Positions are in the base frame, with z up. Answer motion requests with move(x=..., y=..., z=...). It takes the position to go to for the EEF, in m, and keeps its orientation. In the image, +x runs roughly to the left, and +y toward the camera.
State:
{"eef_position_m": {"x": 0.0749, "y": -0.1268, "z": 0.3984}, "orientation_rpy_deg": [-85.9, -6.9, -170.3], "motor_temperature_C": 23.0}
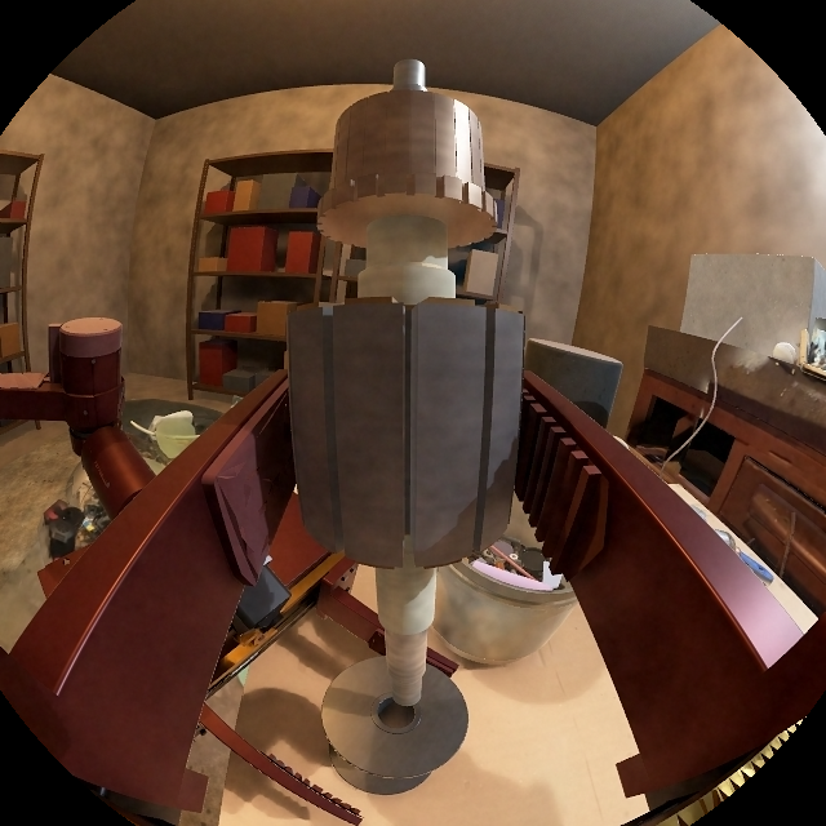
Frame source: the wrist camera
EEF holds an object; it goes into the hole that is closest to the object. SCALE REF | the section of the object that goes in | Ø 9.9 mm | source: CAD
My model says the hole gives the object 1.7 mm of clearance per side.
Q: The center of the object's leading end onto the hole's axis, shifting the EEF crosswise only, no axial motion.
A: move(x=0.0769, y=-0.1244, z=0.3984)
